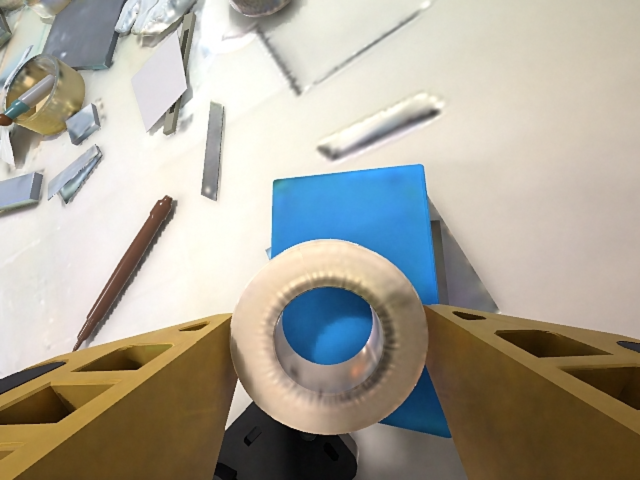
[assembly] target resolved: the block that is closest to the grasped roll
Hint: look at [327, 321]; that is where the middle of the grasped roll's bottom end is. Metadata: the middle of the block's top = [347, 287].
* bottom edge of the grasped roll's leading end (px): [327, 400]
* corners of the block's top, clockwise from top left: [271, 178], [429, 159], [454, 439], [265, 411]
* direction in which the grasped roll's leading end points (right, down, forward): [0.00, -0.06, 1.00]
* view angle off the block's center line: 8°
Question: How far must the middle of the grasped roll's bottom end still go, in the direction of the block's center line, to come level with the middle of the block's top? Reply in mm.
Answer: Hard to tell when looking along the axis: about 12 to 23 mm. A look from the side would help.
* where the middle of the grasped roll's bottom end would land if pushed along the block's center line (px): [336, 313]
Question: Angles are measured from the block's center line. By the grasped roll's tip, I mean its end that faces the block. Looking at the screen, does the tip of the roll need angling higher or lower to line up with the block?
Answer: Lower
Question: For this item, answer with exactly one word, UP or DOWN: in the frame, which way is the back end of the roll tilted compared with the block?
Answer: DOWN
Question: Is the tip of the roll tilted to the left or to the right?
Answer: The tip is tilted to the left.
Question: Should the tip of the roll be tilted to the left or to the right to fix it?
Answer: The tip should be tilted to the right.
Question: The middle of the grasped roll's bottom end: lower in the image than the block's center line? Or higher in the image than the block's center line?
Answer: lower
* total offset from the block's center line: 11.1 mm
